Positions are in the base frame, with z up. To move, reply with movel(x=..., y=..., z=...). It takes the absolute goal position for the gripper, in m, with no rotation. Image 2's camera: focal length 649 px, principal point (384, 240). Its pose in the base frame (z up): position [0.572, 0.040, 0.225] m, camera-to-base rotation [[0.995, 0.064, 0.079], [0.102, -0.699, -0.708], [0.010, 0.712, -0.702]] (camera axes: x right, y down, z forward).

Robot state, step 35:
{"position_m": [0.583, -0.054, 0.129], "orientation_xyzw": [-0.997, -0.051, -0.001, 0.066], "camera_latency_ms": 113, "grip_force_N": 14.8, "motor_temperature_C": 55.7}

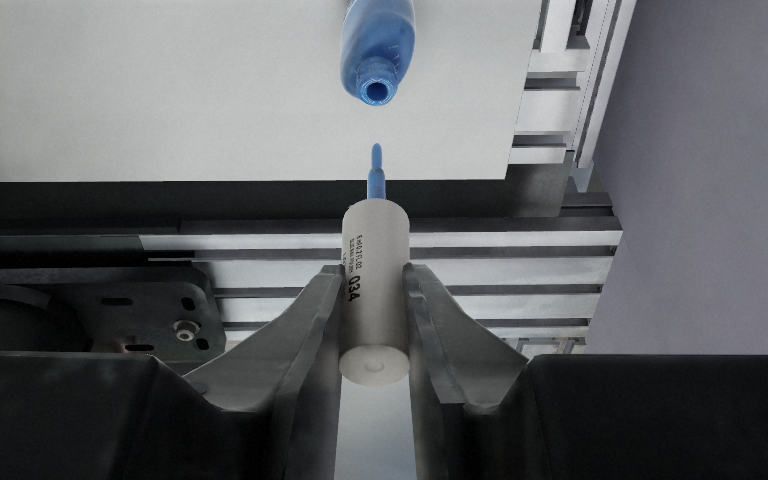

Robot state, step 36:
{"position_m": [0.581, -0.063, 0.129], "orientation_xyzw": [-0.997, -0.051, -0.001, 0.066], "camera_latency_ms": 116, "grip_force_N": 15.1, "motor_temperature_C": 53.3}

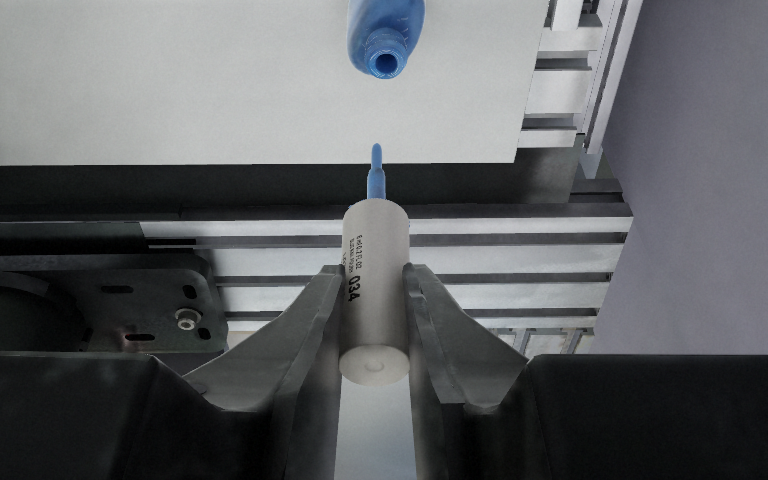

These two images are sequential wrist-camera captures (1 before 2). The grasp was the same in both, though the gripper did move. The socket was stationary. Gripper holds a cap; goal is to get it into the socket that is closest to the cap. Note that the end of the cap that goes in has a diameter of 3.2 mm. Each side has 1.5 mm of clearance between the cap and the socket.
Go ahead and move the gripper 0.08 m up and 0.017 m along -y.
movel(x=0.581, y=-0.080, z=0.209)

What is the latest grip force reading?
15.1 N

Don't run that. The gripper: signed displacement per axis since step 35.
[-0.002, -0.009, 0.000]
